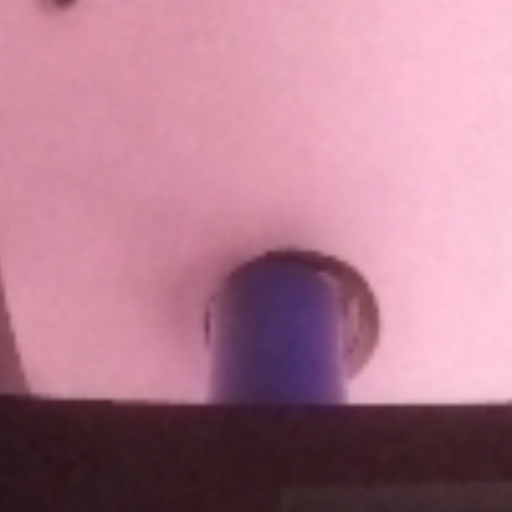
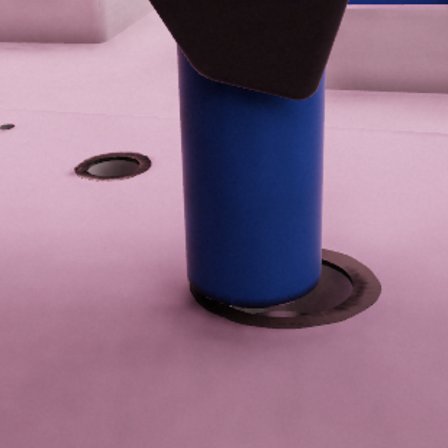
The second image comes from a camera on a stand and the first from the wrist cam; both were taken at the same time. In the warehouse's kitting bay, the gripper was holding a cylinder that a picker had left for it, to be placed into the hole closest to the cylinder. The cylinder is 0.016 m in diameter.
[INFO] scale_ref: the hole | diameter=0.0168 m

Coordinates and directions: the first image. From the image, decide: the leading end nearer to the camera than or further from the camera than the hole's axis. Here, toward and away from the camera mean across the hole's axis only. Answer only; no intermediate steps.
nearer
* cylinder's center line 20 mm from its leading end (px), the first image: (276,396)
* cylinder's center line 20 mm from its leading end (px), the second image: (251,130)
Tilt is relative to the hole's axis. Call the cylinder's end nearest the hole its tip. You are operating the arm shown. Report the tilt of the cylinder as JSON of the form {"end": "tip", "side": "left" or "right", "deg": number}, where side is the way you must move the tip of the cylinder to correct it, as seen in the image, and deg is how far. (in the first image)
{"end": "tip", "side": "left", "deg": 4}
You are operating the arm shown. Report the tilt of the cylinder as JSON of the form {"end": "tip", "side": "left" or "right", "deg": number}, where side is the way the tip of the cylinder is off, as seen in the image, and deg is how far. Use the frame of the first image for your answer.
{"end": "tip", "side": "right", "deg": 4}
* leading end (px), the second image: (252,275)
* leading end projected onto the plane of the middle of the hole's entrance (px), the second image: (253,291)
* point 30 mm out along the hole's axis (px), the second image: (276,55)
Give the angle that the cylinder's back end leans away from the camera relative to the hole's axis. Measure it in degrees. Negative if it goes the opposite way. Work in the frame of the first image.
1
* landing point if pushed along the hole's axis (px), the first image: (274,305)
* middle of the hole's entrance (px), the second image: (281,283)
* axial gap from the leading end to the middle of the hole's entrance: 2.3 mm
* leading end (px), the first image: (275,313)
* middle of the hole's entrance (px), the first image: (293,326)
